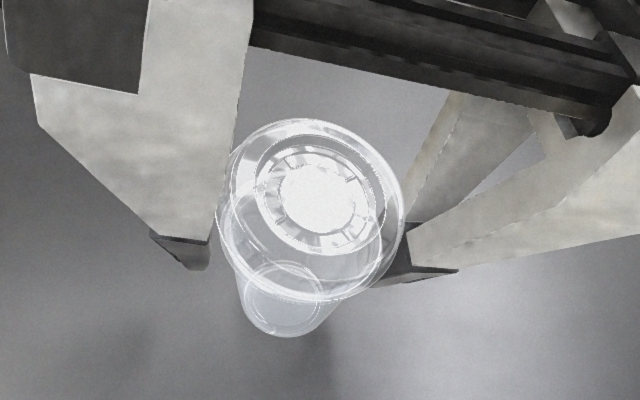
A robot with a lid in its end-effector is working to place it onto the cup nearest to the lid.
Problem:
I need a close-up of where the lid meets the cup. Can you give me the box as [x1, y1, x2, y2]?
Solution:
[60, 60, 400, 400]
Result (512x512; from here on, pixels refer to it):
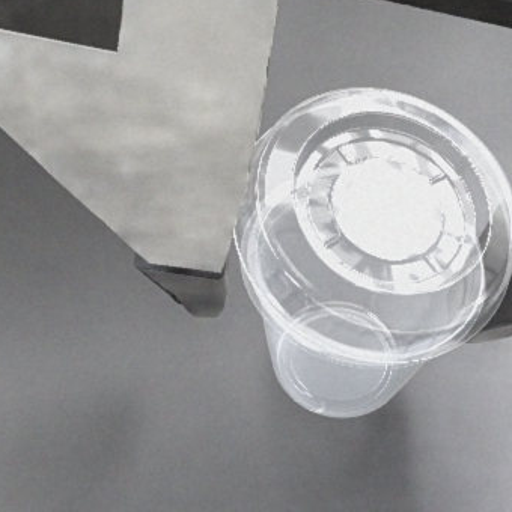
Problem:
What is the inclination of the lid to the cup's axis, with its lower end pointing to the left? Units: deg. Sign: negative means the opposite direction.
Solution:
9.0
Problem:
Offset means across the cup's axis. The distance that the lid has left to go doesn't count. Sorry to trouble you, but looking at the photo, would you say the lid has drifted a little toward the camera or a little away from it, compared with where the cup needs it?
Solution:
toward
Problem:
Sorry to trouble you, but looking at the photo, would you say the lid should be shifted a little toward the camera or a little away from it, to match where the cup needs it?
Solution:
away
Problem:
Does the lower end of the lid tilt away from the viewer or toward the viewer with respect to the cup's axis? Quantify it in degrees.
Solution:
Away, 8.9°
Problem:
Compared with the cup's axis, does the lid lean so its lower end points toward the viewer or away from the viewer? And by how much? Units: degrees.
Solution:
Away, 8.9°
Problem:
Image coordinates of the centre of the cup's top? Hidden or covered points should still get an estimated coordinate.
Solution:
(367, 254)
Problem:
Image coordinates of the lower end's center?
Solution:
(378, 221)
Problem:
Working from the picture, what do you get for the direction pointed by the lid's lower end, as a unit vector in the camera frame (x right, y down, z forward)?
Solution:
[-0.31, 0.48, 0.82]
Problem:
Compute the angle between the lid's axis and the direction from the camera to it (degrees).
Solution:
33.7°
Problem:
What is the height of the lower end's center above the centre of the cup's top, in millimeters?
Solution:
11.8 mm
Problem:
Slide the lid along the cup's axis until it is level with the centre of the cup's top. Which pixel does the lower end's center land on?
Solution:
(366, 265)
